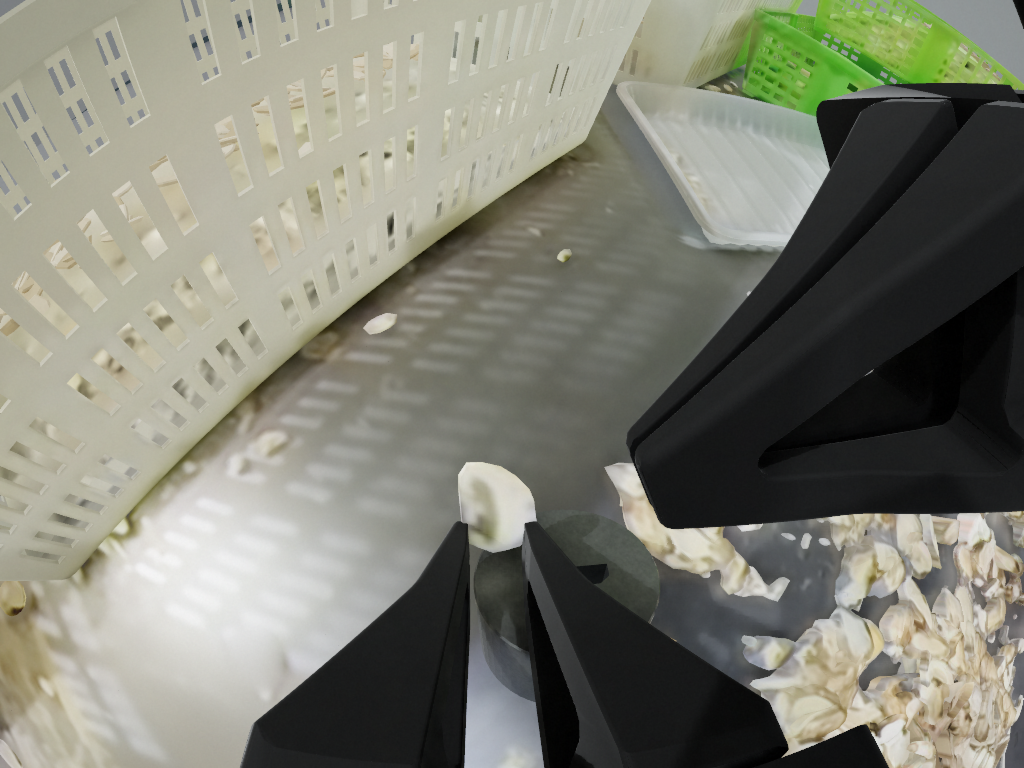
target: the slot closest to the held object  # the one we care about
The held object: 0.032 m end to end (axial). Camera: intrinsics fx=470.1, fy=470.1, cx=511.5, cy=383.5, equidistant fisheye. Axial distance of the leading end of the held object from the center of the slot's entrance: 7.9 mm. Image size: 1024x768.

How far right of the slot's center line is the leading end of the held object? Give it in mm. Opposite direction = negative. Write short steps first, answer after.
Leading end at (504, 549), slot at (568, 576)
Gap along the axis ≈ 7.9 mm
Pushed straight in, it lands at (505, 566)
Its miss has a component of 63.3 px left
Scale that way ≈ 3.81 px/mm
Offset = 63.3 / 3.81 = 16.6 mm
=> -16.6

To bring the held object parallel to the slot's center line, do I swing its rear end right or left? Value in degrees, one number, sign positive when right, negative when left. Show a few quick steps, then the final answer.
Leading end at (504, 549)
30 mm back along its center line: (485, 466)
If it were straight, that would be at (502, 462)
The difference has a component of 16.3 px left
At about 4.76 px/mm, that's 16.3 / 4.76 = 3.4 mm
Its rear end leans asin(3.4 / 30) = 7° that way, so its leading end points right
=> 7

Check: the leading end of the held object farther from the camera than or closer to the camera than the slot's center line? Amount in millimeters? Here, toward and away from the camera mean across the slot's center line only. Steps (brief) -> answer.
Leading end at (504, 549), slot at (568, 576)
Gap along the axis ≈ 7.9 mm
Pushed straight in, it lands at (505, 566)
Its miss has a component of 7.4 px farther from the camera
Scale that way ≈ 3.07 px/mm
Offset = 7.4 / 3.07 = 2.4 mm
=> 2.4 mm farther

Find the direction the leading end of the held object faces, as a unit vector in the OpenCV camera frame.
[0.12, 0.82, 0.57]
